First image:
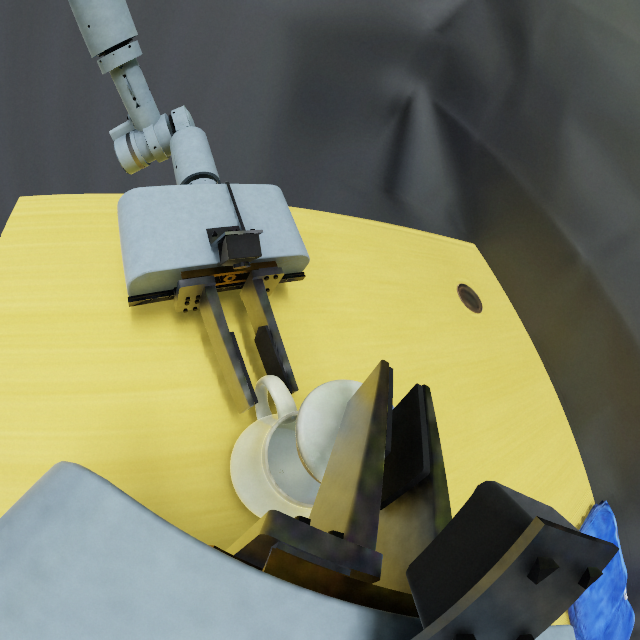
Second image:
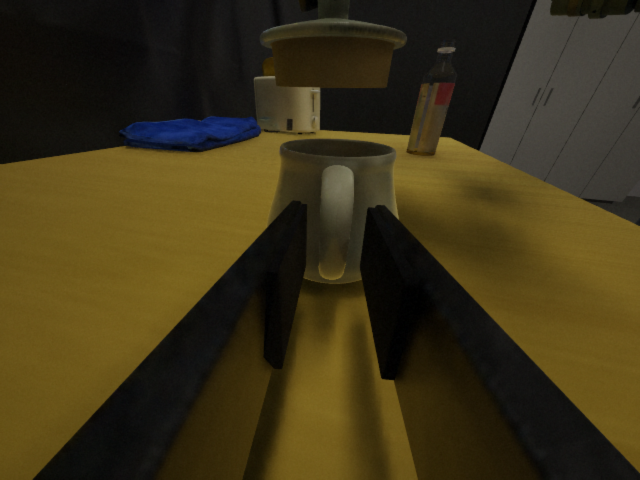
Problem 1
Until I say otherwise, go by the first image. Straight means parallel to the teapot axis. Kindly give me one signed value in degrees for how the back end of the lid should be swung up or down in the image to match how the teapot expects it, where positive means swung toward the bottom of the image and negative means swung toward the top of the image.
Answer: +4°
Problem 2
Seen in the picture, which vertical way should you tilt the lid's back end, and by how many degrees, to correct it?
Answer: Down, 4°
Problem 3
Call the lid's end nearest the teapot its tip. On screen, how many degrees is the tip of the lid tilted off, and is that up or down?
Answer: 4°, down
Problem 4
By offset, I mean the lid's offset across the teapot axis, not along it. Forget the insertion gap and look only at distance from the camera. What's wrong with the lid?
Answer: Too far from the camera.
